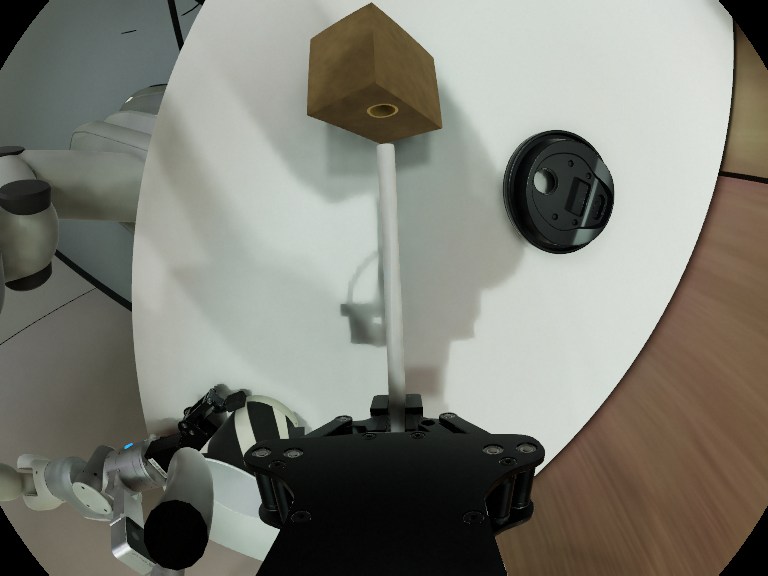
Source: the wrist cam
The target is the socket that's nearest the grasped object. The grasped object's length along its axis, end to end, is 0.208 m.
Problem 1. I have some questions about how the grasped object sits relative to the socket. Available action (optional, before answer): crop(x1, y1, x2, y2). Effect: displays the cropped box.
crop(320, 90, 450, 220)
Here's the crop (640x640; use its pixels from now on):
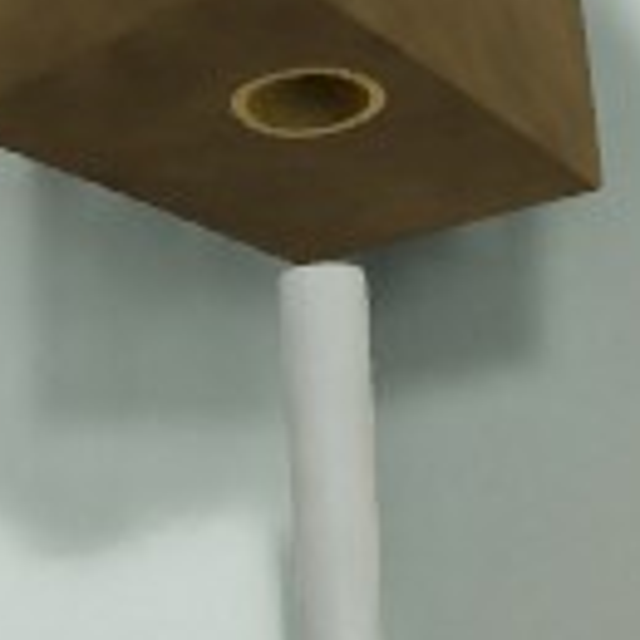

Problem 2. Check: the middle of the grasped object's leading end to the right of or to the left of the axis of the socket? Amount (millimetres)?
right, 0.4 mm

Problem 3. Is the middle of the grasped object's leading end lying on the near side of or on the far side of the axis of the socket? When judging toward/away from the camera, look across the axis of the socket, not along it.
far side

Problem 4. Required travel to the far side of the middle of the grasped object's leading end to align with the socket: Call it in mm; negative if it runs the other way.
-3.5

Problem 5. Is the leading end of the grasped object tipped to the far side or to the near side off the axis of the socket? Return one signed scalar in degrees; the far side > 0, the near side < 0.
0

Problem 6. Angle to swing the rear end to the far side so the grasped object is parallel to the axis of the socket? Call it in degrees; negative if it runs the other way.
0
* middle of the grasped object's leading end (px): (321, 277)
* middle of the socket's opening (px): (307, 103)
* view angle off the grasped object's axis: 69°
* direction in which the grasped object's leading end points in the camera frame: [-0.05, -0.99, -0.10]
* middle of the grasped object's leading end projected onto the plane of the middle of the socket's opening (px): (312, 119)
